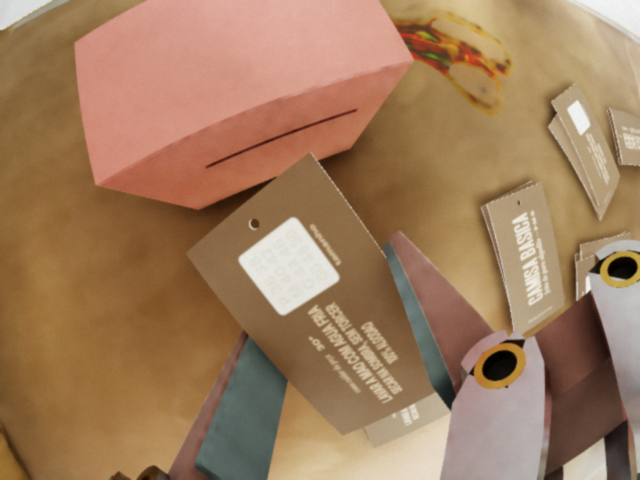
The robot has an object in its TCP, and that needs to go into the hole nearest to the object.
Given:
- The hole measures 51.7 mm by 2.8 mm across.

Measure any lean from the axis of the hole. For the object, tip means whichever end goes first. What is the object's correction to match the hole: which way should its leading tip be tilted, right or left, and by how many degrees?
Right, 14 degrees
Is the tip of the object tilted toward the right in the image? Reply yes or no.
no
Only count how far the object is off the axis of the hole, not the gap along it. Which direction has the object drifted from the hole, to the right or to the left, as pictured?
It has drifted to the left.
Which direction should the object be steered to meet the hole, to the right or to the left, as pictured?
It should be steered to the right.
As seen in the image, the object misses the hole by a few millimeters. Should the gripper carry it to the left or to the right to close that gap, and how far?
To the right, 19 mm
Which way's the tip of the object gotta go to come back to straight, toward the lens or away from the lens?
Away
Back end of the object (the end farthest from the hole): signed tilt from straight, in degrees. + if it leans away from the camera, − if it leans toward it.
2°
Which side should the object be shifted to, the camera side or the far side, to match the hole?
The far side, 4 mm.
